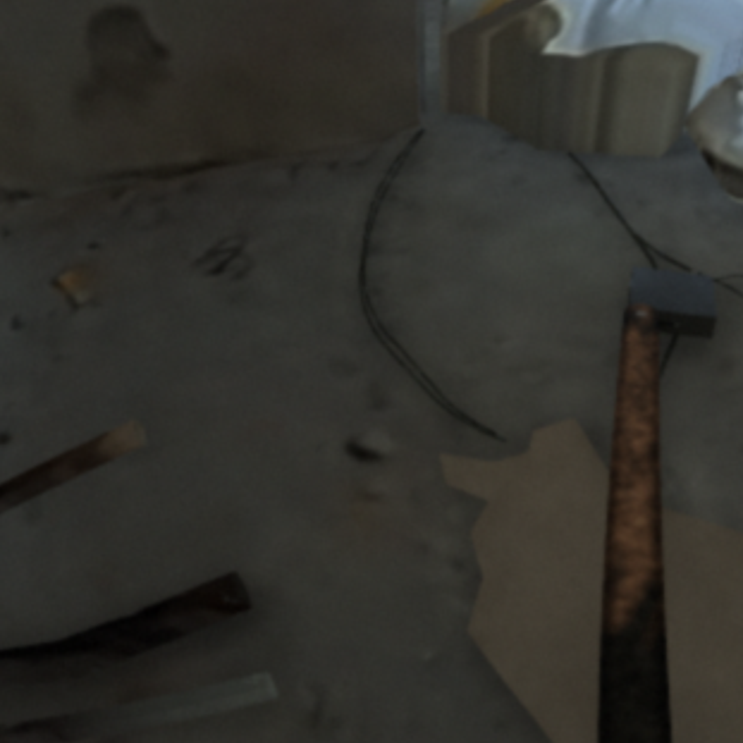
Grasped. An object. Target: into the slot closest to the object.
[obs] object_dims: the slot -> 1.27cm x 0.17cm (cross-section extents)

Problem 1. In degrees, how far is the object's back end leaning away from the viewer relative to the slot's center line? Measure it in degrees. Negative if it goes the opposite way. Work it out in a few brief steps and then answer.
If it were straight, the object would be seen about 32° from end-on
It's seen about 26° from end-on
Its back end leans 32 - 26 = 6° toward the viewer, so its leading end points away from the viewer
Answer: -6
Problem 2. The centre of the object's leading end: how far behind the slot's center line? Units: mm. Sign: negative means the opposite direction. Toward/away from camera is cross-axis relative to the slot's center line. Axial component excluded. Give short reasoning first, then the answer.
Leading end at (641, 305), slot at (657, 322)
Gap along the axis ≈ 2.0 mm
Pushed straight in, it lands at (642, 302)
Its miss has a component of 19.7 px toward the viewer
Scale that way ≈ 2.4 px/mm
Offset = 19.7 / 2.4 = 8.2 mm
Answer: -8.2
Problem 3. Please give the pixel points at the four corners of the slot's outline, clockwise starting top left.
(639, 318), (675, 322), (674, 326), (639, 322)
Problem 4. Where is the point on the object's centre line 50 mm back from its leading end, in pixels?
(638, 382)
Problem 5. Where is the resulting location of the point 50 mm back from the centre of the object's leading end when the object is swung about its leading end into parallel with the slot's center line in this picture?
(638, 398)
